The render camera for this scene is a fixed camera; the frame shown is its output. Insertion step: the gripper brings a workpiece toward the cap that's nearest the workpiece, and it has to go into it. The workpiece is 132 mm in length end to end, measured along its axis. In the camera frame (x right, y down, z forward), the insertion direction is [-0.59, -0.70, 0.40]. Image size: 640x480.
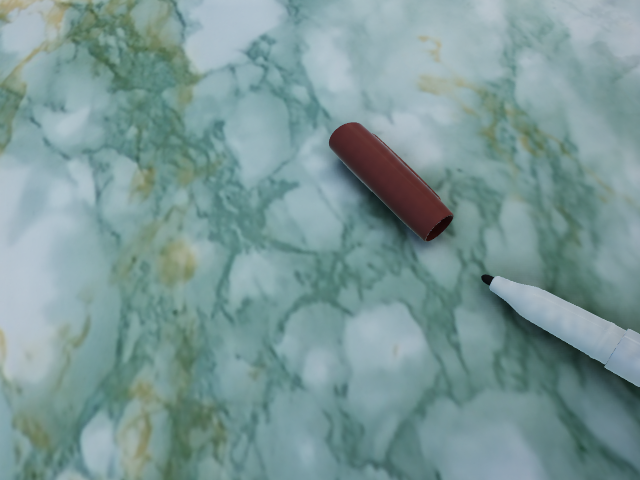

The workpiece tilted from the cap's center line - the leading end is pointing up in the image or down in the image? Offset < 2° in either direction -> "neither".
down
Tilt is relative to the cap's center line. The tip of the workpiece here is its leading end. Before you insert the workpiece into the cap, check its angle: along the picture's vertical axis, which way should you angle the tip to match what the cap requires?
Up
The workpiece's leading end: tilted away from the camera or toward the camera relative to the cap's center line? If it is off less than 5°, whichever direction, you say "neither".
away
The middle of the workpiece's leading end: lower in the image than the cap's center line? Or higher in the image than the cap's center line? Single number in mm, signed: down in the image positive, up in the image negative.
1
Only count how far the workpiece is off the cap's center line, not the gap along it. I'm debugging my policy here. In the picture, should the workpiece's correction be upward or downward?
Upward
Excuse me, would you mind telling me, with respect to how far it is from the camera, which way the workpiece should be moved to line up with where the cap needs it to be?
Nearer the camera
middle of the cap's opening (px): (439,228)
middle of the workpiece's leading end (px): (481,276)
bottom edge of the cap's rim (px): (426,240)
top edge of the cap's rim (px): (452,216)
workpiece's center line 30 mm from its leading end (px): (603,340)
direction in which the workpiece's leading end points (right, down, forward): [-0.69, -0.43, 0.57]
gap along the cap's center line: 16 mm
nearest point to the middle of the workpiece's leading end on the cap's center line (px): (483,272)
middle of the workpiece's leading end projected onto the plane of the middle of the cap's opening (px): (438,233)
